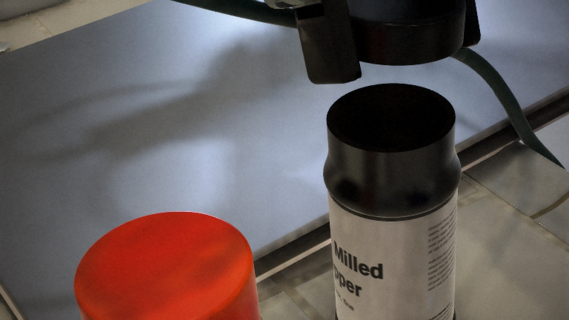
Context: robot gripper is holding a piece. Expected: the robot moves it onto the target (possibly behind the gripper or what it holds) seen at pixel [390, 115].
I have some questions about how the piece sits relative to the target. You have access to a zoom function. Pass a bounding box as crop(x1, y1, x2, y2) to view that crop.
crop(290, 0, 550, 260)
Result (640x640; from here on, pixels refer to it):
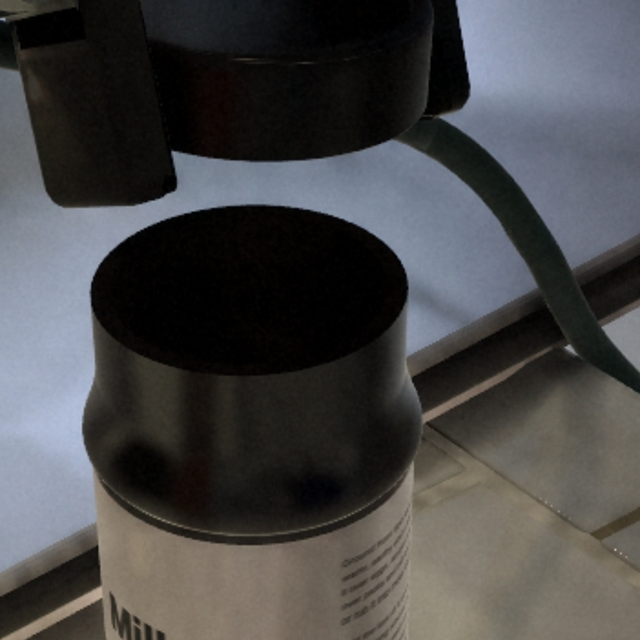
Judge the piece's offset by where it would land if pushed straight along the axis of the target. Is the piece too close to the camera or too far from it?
Too far
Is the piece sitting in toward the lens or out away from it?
out
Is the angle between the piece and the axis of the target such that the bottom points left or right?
left
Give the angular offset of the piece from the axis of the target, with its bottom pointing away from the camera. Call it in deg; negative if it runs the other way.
-6
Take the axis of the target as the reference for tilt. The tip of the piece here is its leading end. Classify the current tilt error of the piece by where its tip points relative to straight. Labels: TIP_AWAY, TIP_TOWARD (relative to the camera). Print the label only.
TIP_TOWARD
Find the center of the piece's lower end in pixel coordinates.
(258,96)
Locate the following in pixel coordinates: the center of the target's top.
(247,284)
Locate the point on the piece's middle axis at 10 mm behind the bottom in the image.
(261,26)
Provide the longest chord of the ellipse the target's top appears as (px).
318
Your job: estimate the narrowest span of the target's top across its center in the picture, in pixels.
170
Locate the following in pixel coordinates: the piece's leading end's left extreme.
(93,94)
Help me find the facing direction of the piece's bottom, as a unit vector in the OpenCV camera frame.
[0.02, 0.87, 0.50]
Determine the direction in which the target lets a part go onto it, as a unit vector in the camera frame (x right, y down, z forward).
[0.08, 0.82, 0.57]
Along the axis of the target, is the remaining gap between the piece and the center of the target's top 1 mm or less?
no
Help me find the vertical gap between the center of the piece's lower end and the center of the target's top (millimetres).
9.6
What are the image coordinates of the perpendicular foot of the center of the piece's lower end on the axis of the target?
(246,218)
